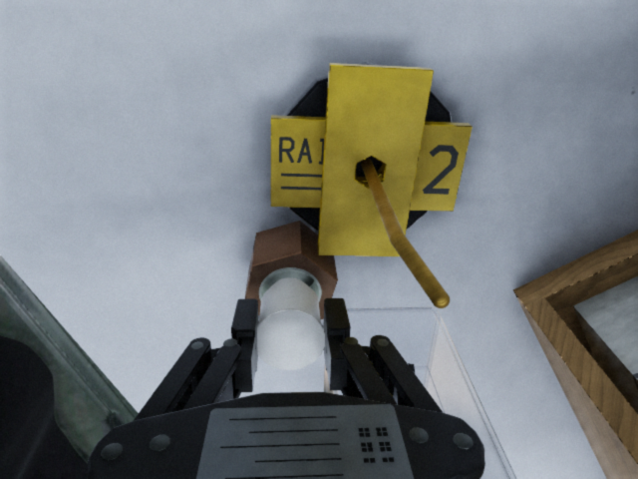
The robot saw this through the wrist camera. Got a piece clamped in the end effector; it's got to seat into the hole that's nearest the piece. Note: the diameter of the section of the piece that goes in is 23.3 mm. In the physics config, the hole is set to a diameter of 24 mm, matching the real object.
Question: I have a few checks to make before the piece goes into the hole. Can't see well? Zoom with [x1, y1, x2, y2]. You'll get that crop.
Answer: [230, 250, 350, 370]
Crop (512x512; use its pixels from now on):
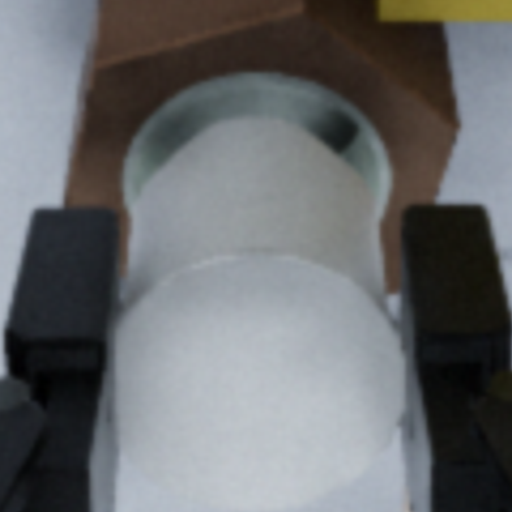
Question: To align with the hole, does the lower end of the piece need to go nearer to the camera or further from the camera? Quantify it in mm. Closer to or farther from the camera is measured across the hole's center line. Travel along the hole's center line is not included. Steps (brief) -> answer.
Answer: Leading end at (255, 226), hole at (257, 184)
Gap along the axis ≈ 6.0 mm
Pushed straight in, it lands at (255, 188)
Its miss has a component of 3.6 px further from the camera
Scale that way ≈ 8.2 px/mm
Offset = 3.6 / 8.2 = 0.4 mm
Answer: Nearer, 0.4 mm
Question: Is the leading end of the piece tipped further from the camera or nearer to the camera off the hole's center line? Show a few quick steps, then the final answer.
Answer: If it were straight, the piece would be seen about 38° from end-on
It's seen about 31° from end-on
Its rear end leans 38 - 31 = 7° nearer to the camera, so its leading end points further from the camera
Answer: Further
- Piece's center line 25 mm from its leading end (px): (255, 381)
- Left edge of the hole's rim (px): (133, 185)
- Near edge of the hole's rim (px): (256, 82)
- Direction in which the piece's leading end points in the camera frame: [-0.06, -0.39, 0.92]
